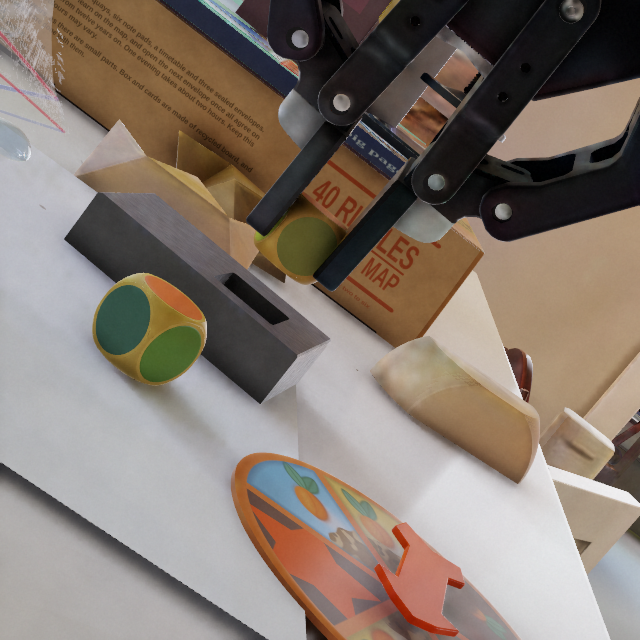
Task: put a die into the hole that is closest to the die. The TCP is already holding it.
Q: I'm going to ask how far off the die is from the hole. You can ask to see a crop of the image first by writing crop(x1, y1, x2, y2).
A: crop(180, 200, 340, 360)
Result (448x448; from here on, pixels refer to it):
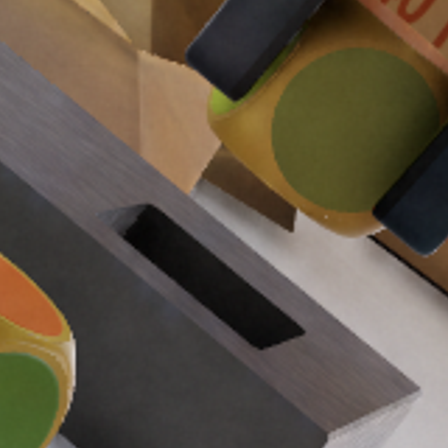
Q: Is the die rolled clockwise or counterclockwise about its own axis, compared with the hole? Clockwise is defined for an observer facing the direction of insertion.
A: counterclockwise
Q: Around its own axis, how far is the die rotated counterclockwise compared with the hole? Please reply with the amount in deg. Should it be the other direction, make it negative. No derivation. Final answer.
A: +26
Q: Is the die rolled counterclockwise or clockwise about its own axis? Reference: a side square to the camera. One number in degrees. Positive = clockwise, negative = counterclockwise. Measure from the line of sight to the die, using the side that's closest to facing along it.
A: -17
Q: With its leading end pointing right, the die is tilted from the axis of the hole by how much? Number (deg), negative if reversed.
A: -2
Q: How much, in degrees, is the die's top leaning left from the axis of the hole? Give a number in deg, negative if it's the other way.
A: -2
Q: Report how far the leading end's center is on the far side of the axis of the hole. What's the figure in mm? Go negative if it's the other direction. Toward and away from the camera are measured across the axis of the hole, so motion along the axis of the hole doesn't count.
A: +0.1
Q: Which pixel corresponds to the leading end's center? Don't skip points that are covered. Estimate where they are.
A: (277, 178)
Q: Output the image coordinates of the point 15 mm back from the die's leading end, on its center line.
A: (374, 61)
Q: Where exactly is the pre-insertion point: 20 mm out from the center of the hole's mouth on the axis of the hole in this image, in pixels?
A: (325, 116)
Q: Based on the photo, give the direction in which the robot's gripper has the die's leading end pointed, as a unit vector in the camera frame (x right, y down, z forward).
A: [-0.64, 0.75, 0.15]
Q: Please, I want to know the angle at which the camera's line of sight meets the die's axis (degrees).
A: 82 degrees
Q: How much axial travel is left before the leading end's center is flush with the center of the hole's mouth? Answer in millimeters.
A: 12.3 mm
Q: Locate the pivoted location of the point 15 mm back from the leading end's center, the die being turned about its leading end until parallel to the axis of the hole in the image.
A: (369, 58)
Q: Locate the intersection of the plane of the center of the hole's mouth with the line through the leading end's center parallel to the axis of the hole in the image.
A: (203, 274)
